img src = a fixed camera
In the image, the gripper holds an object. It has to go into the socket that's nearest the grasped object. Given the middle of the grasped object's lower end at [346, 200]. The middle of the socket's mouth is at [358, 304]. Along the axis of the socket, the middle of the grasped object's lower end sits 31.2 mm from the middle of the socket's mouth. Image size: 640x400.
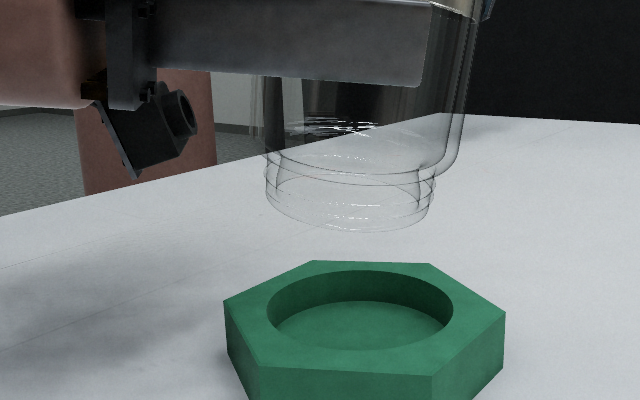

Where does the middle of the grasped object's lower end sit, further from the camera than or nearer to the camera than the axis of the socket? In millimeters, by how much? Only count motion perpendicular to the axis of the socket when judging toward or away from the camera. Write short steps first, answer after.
Bottom at [346, 200], socket at [358, 304]
Gap along the axis ≈ 31.2 mm
Pushed straight in, it lands at [348, 277]
Its miss has a component of 27.0 px further from the camera
Scale that way ≈ 1.09 px/mm
Offset = 27.0 / 1.09 = 24.8 mm
=> further, 24.8 mm
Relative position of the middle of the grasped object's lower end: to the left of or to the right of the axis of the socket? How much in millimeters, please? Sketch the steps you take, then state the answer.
Bottom at [346, 200], socket at [358, 304]
Gap along the axis ≈ 31.2 mm
Pushed straight in, it lands at [348, 277]
Its miss has a component of 9.9 px to the left
Scale that way ≈ 2.71 px/mm
Offset = 9.9 / 2.71 = 3.7 mm
=> left, 3.7 mm
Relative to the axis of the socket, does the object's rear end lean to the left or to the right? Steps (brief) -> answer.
Bottom at [346, 200]
30 mm back along its center line: [355, 122]
If it were straight, that would be at [344, 120]
The difference has a component of 10.7 px to the right
At about 2.78 px/mm, that's 10.7 / 2.78 = 3.8 mm
Its rear end leans asin(3.8 / 30) = 7° that way, so its bottom points to the left
=> right
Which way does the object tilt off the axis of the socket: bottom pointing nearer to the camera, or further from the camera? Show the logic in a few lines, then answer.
If it were straight, the object would be seen about 75° from end-on
It's seen about 69° from end-on
Its rear end leans 75 - 69 = 6° nearer to the camera, so its bottom points further from the camera
=> further
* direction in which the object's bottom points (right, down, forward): [-0.09, 0.93, 0.36]
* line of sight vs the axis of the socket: 65°
